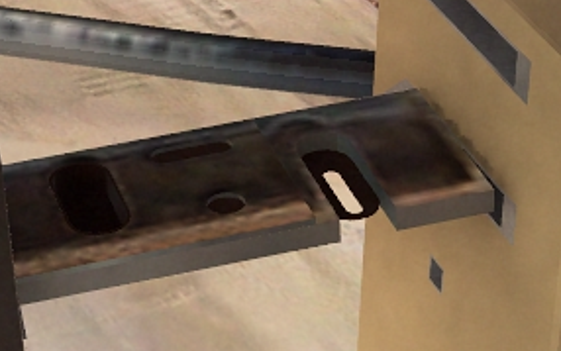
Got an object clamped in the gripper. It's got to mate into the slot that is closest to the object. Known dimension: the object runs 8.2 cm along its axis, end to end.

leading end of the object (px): (446, 137)
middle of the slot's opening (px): (446, 146)
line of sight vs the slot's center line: 67°
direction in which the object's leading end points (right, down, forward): [0.97, -0.17, 0.18]
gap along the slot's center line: 1.3 mm
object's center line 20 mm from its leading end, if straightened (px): (276, 167)
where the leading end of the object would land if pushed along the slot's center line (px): (457, 135)
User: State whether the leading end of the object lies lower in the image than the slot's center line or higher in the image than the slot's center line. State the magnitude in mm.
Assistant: 0.9 mm higher
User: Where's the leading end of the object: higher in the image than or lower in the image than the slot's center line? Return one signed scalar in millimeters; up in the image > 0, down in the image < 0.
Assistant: 0.9
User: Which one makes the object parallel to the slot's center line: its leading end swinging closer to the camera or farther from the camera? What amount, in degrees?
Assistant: 5° farther
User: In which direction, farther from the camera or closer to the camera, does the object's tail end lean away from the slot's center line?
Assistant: farther
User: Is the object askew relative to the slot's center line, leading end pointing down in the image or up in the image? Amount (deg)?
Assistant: 1° up
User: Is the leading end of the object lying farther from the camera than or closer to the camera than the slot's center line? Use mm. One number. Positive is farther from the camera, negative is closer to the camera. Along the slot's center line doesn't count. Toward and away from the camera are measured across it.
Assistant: -3.6
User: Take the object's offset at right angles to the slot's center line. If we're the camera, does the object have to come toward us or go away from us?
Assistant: away from us
